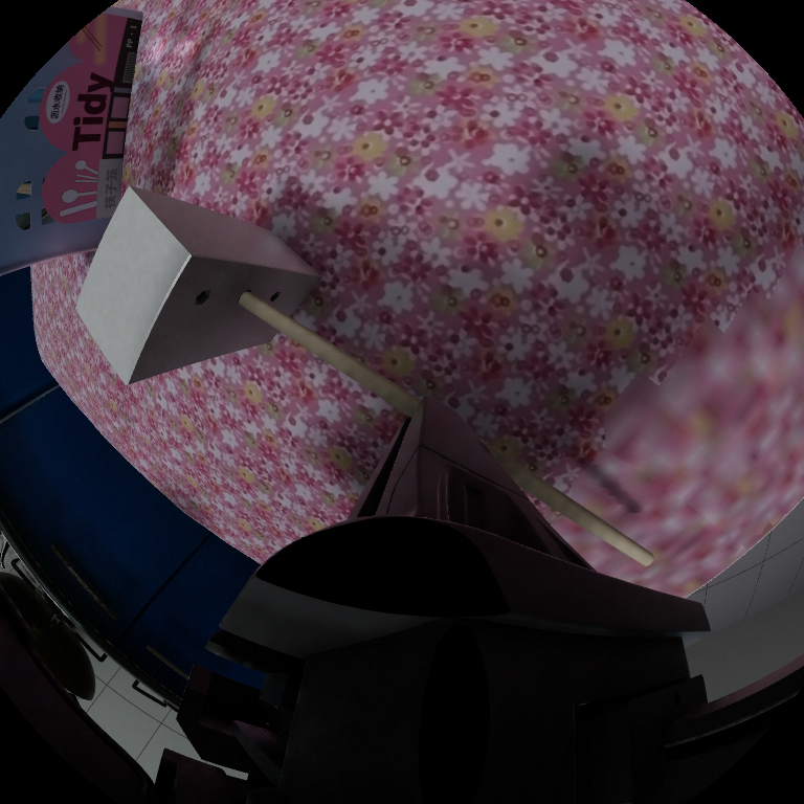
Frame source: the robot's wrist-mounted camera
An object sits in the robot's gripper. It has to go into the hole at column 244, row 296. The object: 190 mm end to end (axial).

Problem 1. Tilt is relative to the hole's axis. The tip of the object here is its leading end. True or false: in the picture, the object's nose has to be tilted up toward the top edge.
True
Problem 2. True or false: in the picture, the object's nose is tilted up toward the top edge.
False
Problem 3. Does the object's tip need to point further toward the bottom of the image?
No
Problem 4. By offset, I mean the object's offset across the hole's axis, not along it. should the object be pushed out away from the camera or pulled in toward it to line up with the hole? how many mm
pushed out away from the camera, 7 mm
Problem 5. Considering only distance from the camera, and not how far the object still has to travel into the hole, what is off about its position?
It is too close to the camera
